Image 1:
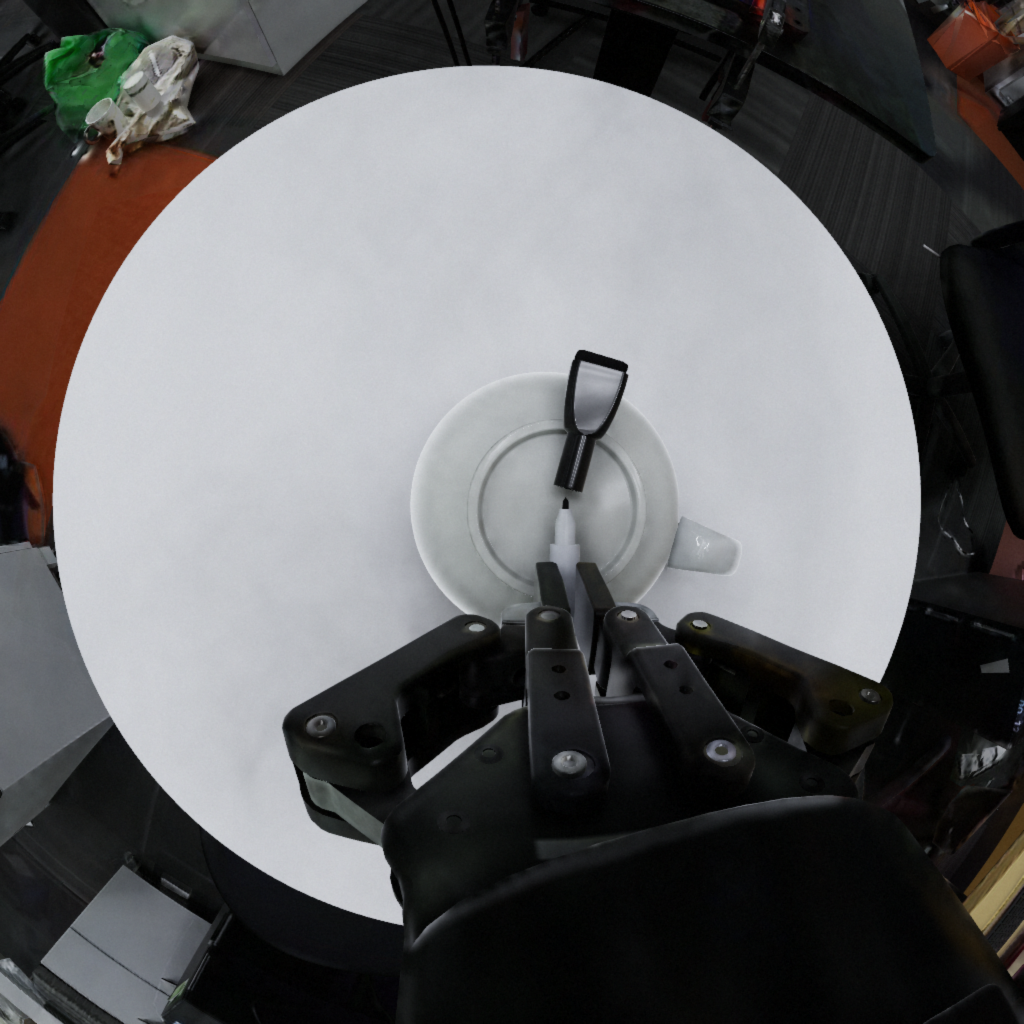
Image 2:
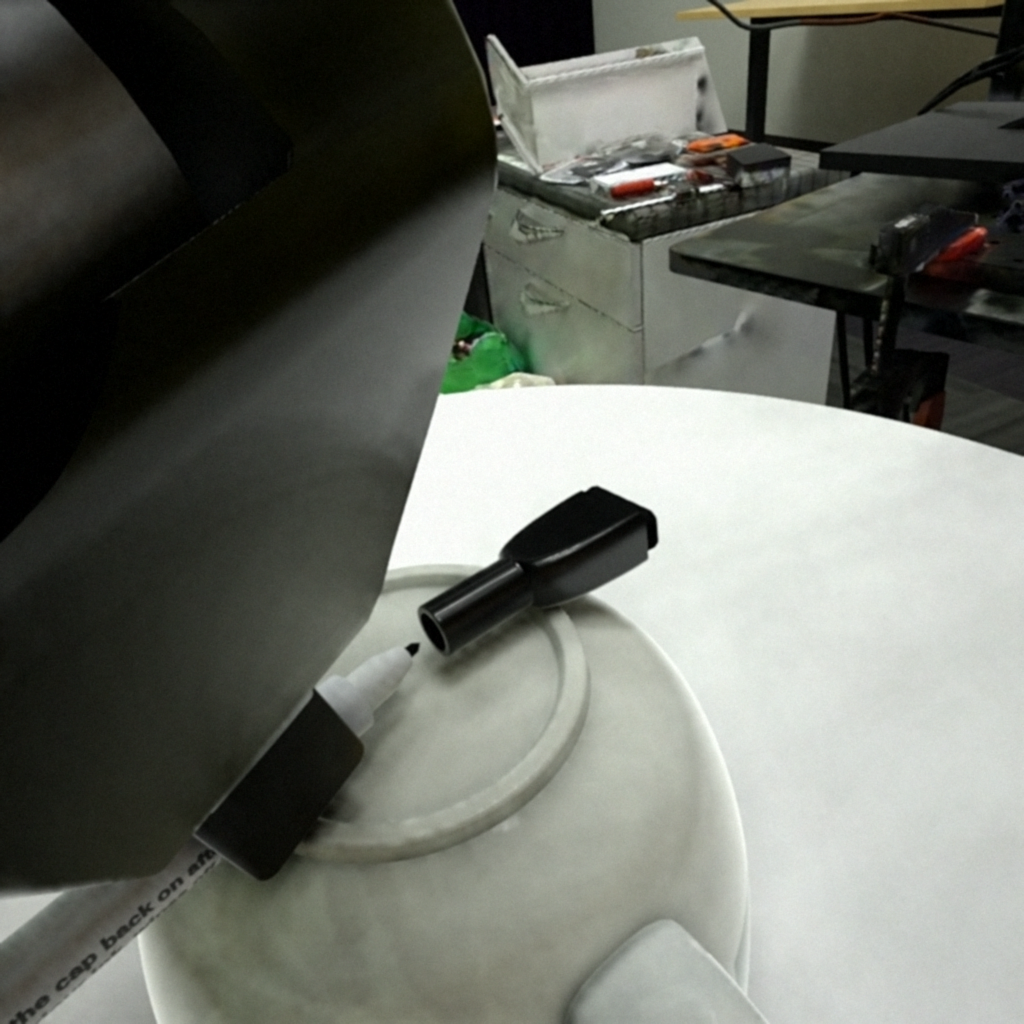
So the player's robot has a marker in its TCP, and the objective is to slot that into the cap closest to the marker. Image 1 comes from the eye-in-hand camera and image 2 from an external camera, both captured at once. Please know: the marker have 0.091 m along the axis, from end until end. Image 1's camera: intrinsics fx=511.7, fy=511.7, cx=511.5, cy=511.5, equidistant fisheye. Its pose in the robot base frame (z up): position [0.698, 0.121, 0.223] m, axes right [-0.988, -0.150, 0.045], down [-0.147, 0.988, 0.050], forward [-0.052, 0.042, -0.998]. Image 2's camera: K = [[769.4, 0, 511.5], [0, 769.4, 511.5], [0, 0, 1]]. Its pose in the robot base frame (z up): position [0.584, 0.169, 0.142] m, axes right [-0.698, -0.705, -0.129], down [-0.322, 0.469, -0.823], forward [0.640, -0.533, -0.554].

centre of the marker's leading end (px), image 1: (565, 497)
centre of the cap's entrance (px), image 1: (567, 488)
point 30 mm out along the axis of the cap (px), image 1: (543, 574)
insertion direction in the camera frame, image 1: [0.26, -0.96, -0.04]
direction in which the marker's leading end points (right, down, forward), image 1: [0.01, -1.00, -0.01]
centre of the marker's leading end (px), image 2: (420, 642)
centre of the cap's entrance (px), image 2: (433, 632)
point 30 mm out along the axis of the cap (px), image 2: (272, 729)
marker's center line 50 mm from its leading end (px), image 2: (155, 867)
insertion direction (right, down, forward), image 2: [0.78, -0.43, 0.45]
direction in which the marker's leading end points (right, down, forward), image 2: [0.61, -0.47, 0.64]
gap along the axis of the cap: 2.8 mm
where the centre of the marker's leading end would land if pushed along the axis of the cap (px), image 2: (433, 634)
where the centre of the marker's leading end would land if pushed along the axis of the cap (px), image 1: (567, 489)

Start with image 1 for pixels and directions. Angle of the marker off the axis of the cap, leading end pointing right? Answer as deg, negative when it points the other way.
-15

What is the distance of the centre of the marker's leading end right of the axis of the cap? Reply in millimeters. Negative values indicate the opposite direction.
0.0

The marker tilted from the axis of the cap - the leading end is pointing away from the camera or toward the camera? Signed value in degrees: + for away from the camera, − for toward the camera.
1

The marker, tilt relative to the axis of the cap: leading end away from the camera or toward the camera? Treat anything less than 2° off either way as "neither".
neither

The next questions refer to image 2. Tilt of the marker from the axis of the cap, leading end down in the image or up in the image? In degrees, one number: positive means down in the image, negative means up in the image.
-8

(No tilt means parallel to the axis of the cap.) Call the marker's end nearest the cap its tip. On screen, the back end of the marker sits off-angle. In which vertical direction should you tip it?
Up
